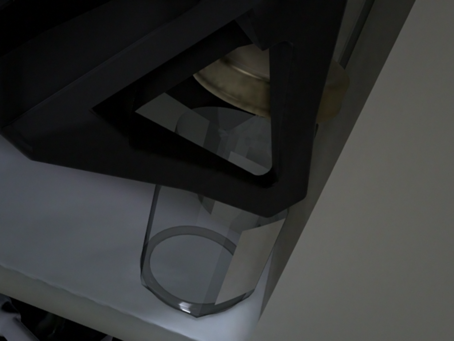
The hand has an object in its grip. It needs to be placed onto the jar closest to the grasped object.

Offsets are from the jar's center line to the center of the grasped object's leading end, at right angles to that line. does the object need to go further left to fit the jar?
yes
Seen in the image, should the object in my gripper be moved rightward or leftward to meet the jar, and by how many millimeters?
Leftward, 3.1 mm
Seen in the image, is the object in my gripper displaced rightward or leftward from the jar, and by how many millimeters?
Rightward, 3.1 mm
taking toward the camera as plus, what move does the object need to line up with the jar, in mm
-1.3 mm
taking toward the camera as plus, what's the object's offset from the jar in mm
+1.3 mm
